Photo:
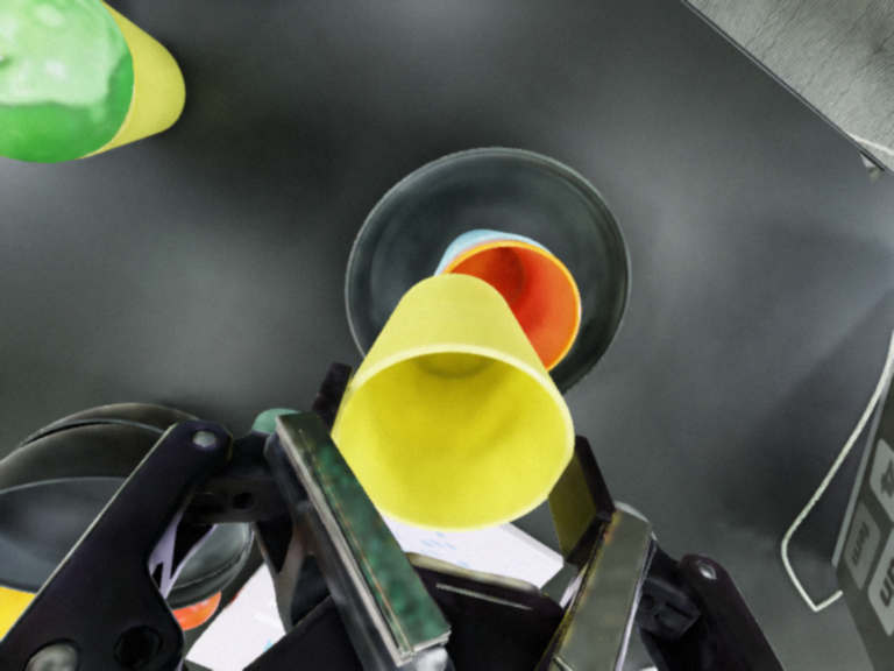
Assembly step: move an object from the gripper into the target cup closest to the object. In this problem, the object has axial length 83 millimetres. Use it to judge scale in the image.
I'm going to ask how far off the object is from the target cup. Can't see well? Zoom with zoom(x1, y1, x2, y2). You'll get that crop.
zoom(270, 140, 700, 570)
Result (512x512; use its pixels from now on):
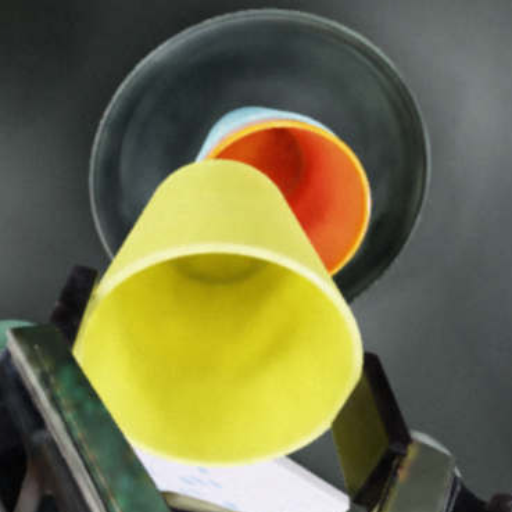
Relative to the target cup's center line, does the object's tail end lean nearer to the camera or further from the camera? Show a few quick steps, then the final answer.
If it were straight, the object would be seen about 21° from end-on
It's seen about 28° from end-on
Its tail end leans 28 - 21 = 7° further from the camera, so its leading end points nearer to the camera
=> Further
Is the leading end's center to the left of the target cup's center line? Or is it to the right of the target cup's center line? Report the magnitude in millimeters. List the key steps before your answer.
Leading end at [217, 223], target cup at [279, 213]
Gap along the axis ≈ 17.9 mm
Pushed straight in, it lands at [215, 208]
Its miss has a component of 59.3 px to the left
Scale that way ≈ 2.39 px/mm
Offset = 59.3 / 2.39 = 24.8 mm
=> 24.8 mm left
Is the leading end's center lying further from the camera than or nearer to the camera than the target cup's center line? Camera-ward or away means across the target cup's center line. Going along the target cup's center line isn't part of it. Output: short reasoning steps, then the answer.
Leading end at [217, 223], target cup at [279, 213]
Gap along the axis ≈ 17.9 mm
Pushed straight in, it lands at [215, 208]
Its miss has a component of 25.5 px nearer to the camera
Scale that way ≈ 2.23 px/mm
Offset = 25.5 / 2.23 = 11.4 mm
=> Nearer
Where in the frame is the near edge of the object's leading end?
[194, 161]
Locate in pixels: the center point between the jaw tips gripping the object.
[219, 319]
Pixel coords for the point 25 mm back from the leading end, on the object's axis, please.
[217, 256]
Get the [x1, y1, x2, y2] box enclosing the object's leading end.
[148, 157, 288, 281]
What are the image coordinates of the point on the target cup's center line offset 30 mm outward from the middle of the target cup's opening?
[292, 240]
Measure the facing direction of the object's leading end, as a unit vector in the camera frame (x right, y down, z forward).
[0.01, -0.49, 0.87]
